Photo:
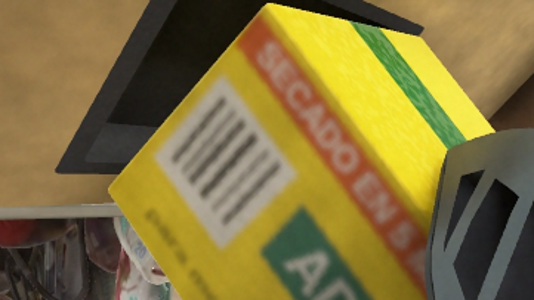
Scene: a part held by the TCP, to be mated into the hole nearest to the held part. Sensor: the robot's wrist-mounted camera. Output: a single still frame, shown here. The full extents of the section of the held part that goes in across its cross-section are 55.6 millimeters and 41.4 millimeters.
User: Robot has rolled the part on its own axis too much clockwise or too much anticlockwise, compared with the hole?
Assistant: clockwise

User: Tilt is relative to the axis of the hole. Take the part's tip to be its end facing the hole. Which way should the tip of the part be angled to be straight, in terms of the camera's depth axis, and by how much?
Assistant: Away from the camera, 12°

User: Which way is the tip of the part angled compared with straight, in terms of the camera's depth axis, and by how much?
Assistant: Toward the camera, 12°

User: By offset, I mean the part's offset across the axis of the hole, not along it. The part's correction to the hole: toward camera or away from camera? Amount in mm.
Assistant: Away from camera, 4.5 mm.

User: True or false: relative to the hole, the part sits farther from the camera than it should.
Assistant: False

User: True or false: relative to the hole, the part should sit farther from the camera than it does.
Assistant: True
